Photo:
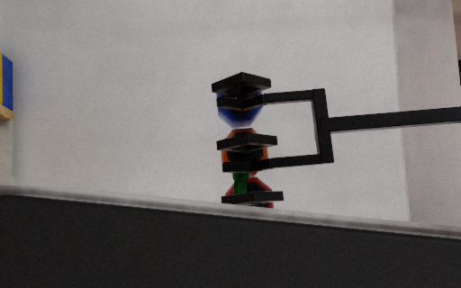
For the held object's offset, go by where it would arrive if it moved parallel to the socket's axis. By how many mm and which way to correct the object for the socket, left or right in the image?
2.4 mm right
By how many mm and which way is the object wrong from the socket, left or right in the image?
2.4 mm left
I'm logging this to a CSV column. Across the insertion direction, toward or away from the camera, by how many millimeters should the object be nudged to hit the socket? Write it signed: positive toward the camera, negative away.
4.6
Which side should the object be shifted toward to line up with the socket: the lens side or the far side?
the lens side
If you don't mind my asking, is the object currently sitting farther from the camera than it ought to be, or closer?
farther
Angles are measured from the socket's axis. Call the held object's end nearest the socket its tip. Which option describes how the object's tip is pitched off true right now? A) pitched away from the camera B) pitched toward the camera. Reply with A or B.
B
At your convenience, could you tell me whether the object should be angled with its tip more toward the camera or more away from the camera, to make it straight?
Away
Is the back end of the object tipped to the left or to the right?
left
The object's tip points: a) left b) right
b
